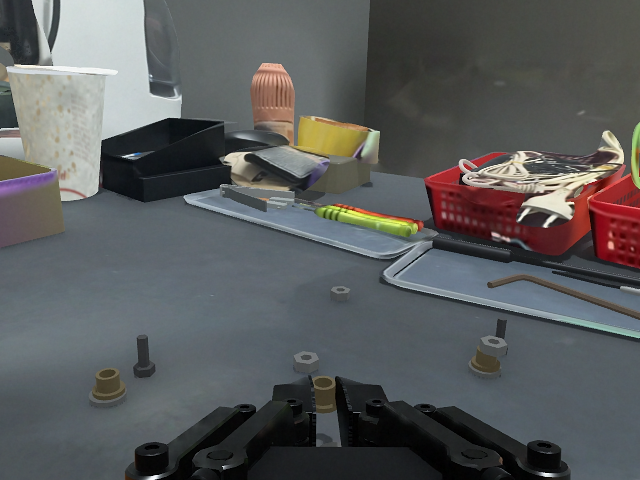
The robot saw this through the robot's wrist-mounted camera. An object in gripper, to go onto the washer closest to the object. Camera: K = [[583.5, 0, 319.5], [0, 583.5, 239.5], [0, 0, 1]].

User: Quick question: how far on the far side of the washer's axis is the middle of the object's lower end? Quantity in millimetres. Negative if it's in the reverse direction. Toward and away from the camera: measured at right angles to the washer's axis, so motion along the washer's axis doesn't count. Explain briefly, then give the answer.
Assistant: Lower end at (322, 402), washer at (335, 455)
Gap along the axis ≈ 15.9 mm
Pushed straight on, it lands at (321, 437)
Its miss has a component of 17.1 px away from the camera
Scale that way ≈ 1.65 px/mm
Offset = 17.1 / 1.65 = 10.4 mm
Final answer: 10.4

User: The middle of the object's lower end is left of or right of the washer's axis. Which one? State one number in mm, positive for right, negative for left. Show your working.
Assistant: Lower end at (322, 402), washer at (335, 455)
Gap along the axis ≈ 15.9 mm
Pushed straight on, it lands at (321, 437)
Its miss has a component of 14.6 px left
Scale that way ≈ 2.58 px/mm
Offset = 14.6 / 2.58 = 5.7 mm
Final answer: -5.7

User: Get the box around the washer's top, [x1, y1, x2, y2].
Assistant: [314, 442, 356, 469]

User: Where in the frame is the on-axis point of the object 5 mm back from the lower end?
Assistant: (323, 391)

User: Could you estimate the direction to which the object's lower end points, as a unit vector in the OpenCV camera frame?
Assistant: [-0.02, 0.95, 0.32]

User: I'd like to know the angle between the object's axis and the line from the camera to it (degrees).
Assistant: 56°

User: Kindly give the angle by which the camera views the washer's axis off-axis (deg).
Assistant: 52°

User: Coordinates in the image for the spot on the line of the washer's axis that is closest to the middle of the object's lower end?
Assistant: (337, 419)
